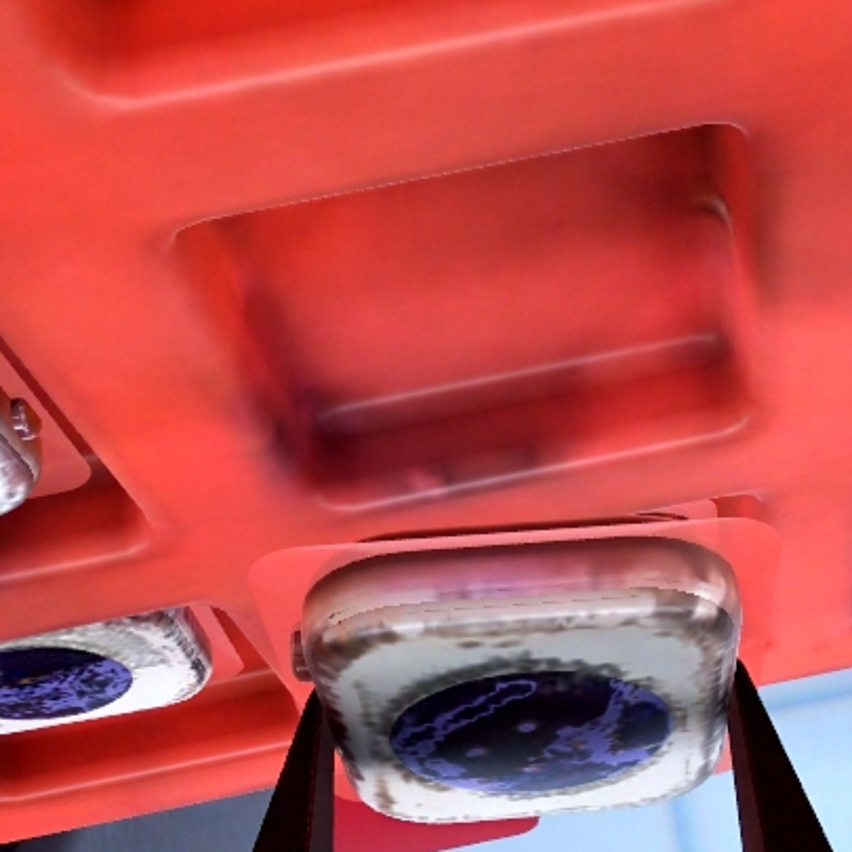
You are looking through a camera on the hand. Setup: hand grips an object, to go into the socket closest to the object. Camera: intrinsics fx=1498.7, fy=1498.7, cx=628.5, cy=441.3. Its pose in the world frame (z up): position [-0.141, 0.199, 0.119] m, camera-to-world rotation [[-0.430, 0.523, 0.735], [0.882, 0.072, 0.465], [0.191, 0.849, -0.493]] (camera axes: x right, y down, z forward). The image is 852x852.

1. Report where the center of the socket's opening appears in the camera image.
(501, 346)
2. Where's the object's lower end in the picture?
(527, 640)
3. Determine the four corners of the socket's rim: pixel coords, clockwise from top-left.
(137, 238), (766, 110), (764, 425), (306, 520)
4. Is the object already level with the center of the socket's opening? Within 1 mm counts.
No
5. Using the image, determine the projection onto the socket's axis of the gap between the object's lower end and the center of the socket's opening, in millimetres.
34.0
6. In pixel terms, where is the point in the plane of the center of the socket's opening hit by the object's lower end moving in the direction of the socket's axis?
(478, 351)
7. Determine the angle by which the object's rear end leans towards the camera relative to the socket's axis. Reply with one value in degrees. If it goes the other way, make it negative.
+6
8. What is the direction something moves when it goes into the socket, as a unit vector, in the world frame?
[0.00, 0.00, -1.00]
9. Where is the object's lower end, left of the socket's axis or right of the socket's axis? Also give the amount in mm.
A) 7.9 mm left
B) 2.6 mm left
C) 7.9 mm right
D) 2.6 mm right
B
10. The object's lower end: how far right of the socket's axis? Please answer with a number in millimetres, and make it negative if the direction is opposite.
-2.6
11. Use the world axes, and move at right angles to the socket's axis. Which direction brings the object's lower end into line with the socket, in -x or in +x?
-x
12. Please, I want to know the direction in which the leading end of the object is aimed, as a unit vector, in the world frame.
[0.04, 0.14, -0.99]
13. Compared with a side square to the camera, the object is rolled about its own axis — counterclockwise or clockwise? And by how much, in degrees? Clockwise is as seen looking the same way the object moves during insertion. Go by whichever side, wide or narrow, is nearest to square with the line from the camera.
1° counterclockwise
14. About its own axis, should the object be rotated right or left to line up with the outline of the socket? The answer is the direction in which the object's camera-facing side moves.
Left
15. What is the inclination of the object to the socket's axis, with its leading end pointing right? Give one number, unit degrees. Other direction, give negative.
+6
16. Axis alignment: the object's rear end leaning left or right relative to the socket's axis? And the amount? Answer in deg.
6° left
